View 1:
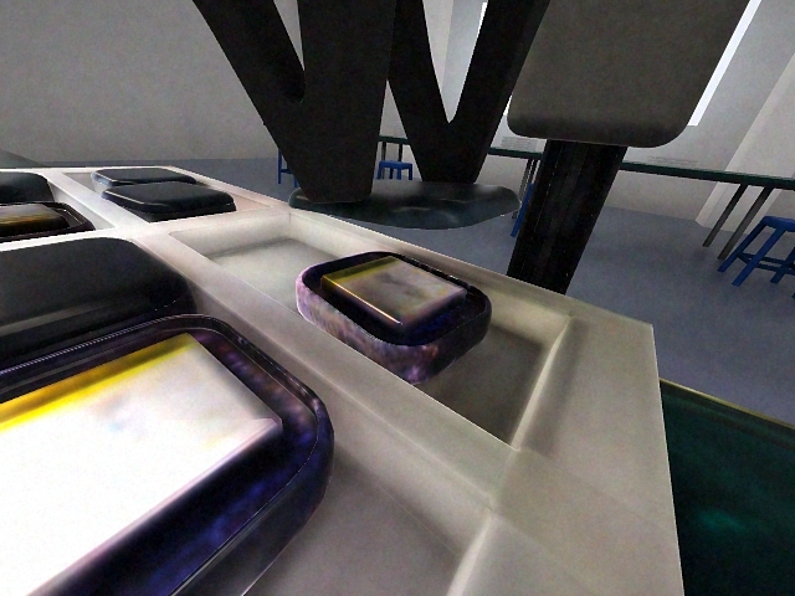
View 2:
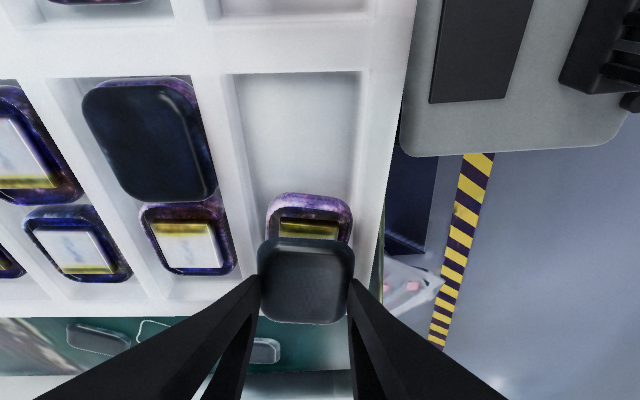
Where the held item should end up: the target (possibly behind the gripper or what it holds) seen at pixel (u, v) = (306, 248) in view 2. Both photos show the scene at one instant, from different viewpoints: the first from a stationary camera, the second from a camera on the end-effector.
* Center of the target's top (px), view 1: (394, 280)
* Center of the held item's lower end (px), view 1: (402, 204)
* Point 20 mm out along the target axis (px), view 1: (401, 202)
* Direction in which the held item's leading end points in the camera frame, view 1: [0.00, 0.90, 0.44]
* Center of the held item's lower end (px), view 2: (304, 283)
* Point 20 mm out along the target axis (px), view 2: (304, 284)
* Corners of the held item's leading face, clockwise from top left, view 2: (254, 235), (358, 240), (345, 322), (260, 318)
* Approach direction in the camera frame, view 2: [0.01, -0.59, 0.81]
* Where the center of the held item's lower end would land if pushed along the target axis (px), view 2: (307, 248)
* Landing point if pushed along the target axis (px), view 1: (395, 280)
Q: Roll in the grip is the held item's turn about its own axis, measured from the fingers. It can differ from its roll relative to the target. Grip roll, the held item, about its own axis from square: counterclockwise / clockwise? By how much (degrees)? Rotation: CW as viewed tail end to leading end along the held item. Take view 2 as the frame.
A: Clockwise, 1 deg
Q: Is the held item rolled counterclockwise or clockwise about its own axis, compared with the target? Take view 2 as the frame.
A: Counterclockwise
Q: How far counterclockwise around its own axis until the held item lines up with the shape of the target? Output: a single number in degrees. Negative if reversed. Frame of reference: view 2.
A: -3
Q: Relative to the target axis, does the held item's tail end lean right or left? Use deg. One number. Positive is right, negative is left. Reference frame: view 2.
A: 0
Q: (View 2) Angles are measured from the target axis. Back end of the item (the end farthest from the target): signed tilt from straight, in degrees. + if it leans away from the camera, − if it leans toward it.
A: -6°
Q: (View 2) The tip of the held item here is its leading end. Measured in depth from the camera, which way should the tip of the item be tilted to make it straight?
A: Toward the camera
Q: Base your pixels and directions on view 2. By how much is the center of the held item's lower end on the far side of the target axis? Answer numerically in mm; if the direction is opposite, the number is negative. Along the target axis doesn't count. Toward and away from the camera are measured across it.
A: 0
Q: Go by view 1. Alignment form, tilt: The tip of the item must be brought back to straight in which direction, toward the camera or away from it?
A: The tip must be brought back 4° away from the camera.
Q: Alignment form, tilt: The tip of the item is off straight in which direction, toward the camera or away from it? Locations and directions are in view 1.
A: The tip is off straight by 4° toward the camera.
